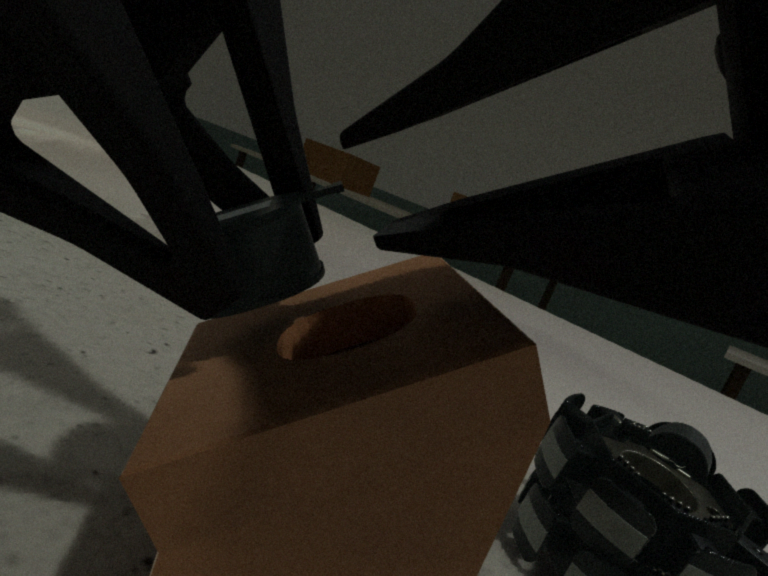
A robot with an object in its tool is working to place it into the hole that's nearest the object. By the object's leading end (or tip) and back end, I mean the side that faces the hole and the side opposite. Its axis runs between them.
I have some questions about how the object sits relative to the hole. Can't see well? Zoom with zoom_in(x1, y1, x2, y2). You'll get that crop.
zoom_in(60, 100, 500, 540)
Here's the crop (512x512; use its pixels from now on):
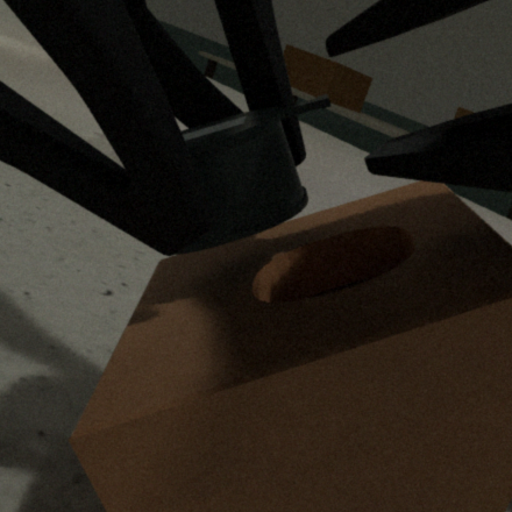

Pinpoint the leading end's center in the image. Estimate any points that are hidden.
[236, 220]

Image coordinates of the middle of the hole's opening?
[333, 260]

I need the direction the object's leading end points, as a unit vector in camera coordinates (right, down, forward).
[0.26, 0.90, 0.34]

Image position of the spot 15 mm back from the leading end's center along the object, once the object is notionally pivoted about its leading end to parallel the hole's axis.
[212, 156]

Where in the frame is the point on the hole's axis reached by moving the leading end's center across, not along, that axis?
[319, 216]

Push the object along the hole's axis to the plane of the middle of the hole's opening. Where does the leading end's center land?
[250, 260]

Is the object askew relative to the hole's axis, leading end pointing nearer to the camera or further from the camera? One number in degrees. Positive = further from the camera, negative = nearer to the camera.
1

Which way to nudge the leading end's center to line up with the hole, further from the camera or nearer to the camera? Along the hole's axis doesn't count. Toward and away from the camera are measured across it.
Nearer
